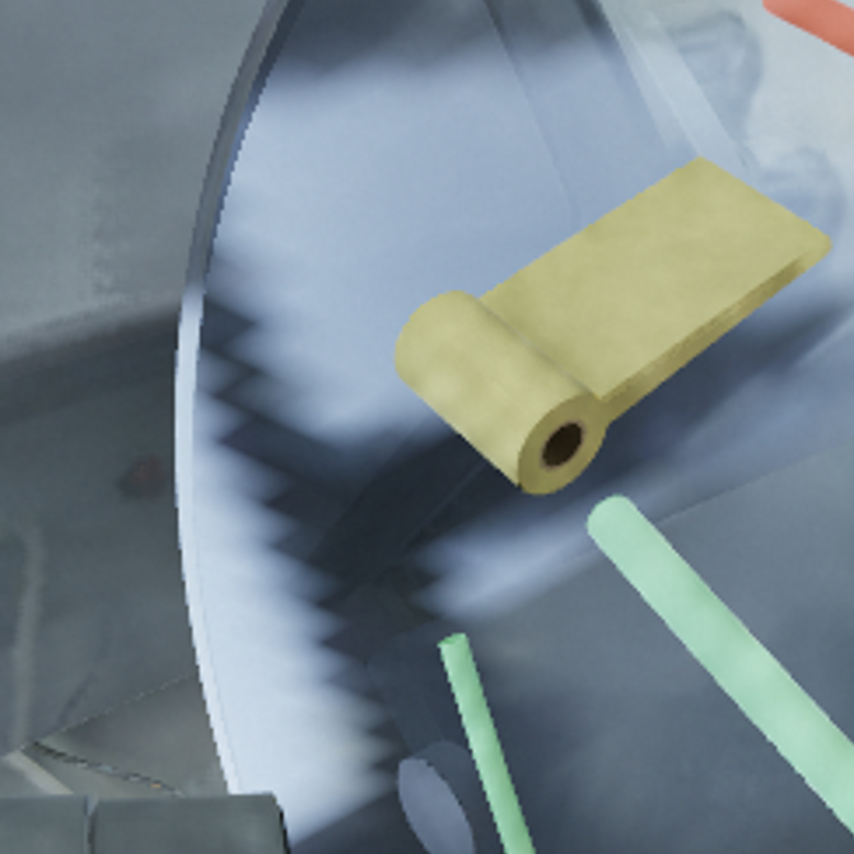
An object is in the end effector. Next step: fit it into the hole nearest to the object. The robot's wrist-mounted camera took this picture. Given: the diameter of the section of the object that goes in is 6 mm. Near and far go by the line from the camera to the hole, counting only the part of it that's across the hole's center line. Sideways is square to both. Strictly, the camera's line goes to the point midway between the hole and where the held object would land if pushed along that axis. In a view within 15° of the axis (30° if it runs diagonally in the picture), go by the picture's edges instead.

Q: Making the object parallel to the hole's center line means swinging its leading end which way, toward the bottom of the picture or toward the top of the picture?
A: Down
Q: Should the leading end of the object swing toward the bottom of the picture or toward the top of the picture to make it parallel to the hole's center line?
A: Down
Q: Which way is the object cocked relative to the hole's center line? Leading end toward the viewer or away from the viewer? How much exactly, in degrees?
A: 6 degrees away
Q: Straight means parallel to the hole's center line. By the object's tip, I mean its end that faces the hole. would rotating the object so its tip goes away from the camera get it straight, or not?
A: no
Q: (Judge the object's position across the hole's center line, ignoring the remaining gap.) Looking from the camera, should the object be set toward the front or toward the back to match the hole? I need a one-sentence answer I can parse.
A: It should be set toward the back.
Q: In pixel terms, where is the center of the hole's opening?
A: [562, 445]
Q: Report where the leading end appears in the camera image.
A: [608, 516]
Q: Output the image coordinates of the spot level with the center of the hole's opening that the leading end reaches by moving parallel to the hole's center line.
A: [513, 434]
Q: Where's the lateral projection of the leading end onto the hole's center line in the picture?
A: [655, 524]
